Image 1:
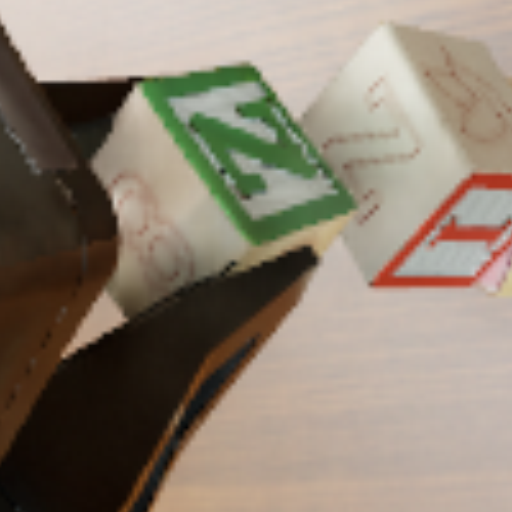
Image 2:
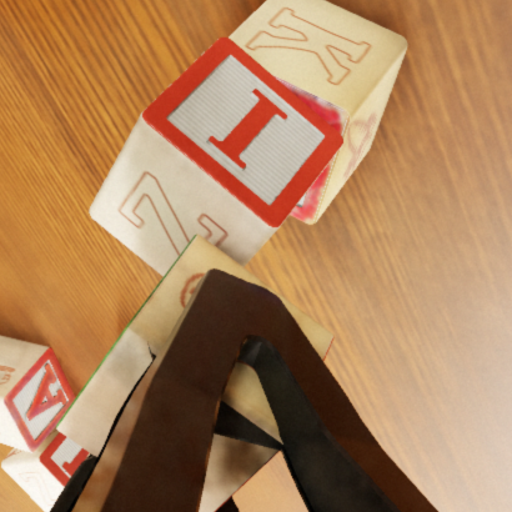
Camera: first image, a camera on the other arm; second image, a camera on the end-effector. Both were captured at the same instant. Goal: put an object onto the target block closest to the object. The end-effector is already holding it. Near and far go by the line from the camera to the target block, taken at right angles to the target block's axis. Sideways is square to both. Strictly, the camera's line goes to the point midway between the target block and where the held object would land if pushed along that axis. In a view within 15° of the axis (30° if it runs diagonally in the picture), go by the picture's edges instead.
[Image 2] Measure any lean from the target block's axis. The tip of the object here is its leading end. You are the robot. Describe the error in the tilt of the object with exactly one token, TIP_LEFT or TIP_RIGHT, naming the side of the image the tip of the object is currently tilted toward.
TIP_LEFT
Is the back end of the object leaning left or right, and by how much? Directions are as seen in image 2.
Right, 3°
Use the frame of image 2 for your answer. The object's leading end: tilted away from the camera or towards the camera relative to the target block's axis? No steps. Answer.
Away
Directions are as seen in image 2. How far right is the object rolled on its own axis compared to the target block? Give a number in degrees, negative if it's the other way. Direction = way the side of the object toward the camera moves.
-2
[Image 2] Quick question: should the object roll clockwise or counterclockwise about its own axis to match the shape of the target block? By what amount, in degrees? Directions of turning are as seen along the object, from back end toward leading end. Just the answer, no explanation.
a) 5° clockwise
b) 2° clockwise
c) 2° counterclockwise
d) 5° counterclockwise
b
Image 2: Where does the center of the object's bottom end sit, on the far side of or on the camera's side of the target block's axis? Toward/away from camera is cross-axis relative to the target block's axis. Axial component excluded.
Far side
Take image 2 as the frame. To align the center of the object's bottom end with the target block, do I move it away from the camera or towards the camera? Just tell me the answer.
Towards
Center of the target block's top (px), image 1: [371, 154]
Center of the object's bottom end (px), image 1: [261, 194]
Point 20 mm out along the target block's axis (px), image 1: [289, 146]
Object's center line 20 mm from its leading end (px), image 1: [187, 217]
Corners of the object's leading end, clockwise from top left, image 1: [252, 59], [363, 206], [274, 324], [168, 181]
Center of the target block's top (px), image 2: [173, 222]
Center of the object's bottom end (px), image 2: [226, 331]
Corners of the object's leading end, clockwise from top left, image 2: [199, 228], [337, 331], [250, 421], [125, 331]
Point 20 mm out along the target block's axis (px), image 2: [112, 291]
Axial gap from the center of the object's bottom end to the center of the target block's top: 6.1 mm
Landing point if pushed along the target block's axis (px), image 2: [242, 310]
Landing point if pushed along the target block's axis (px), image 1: [285, 195]
